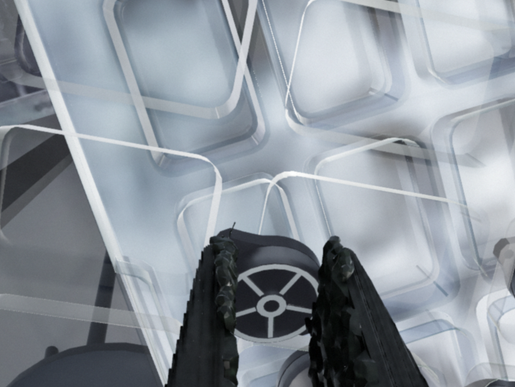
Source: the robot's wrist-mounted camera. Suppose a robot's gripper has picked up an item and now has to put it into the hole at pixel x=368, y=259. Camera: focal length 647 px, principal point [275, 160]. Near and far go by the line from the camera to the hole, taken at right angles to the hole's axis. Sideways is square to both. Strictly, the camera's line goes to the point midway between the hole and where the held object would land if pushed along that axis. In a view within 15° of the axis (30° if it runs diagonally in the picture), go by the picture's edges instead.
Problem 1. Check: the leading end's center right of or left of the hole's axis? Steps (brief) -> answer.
Leading end at [267, 279], hole at [368, 259]
Gap along the axis ≈ 5.9 mm
Pushed straight in, it lands at [264, 267]
Its miss has a component of 97.4 px left
Scale that way ≈ 5.43 px/mm
Offset = 97.4 / 5.43 = 17.9 mm
Answer: left
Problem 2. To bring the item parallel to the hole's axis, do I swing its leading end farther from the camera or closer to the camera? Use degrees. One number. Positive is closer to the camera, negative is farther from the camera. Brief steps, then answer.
Leading end at [267, 279]
10 mm back along its center line: [273, 320]
If it were straight, that would be at [273, 302]
The difference has a component of 18.4 px farther from the camera
At about 5.82 px/mm, that's 18.4 / 5.82 = 3.2 mm
Its tail end leans asin(3.2 / 10) = 19° that way, so its leading end points closer to the camera
Answer: -19
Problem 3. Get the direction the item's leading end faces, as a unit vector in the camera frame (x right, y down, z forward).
[-0.11, -0.51, 0.85]
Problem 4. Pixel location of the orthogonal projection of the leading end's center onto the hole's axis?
[376, 270]
